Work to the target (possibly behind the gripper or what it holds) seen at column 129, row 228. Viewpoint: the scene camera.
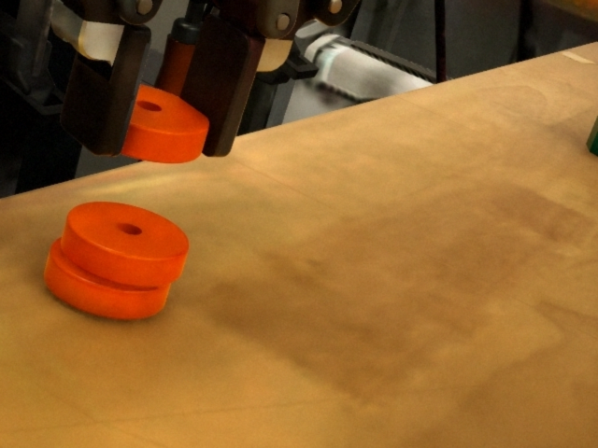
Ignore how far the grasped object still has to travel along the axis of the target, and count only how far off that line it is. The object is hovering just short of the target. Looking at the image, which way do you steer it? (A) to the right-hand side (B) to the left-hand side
A

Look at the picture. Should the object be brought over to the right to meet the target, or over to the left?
right

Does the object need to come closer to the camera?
Yes.
